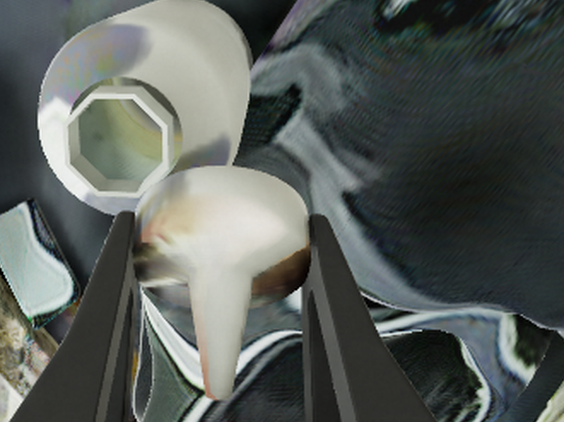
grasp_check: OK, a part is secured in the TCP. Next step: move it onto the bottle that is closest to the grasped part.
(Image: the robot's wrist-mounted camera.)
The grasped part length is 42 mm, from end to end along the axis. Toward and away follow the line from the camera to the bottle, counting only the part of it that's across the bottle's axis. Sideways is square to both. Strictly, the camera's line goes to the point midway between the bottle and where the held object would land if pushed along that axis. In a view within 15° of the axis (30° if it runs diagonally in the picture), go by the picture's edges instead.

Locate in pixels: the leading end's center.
[221, 218]
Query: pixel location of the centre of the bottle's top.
[114, 146]
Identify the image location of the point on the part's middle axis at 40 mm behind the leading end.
[218, 392]
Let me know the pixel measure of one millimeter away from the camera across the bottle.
3.4
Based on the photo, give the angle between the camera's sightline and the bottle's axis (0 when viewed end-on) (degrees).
22°
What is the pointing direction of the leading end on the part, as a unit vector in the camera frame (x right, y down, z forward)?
[0.02, -0.67, 0.74]
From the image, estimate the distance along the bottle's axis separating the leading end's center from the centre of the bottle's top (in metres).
0.036 m
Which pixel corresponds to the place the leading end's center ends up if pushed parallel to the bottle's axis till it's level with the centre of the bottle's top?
[232, 165]
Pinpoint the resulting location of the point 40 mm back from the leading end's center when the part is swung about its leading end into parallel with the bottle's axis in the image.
[202, 314]
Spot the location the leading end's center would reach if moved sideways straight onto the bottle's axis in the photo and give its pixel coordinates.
[77, 193]
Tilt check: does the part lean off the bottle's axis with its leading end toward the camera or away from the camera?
Toward
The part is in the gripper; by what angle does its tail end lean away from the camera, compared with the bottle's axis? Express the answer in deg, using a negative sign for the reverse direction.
27
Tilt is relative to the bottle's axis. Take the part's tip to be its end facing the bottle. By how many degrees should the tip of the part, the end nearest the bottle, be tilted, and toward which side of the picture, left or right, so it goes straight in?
16° to the right
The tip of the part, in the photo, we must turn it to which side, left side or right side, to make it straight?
right
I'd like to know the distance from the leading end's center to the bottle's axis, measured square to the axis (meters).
0.032 m
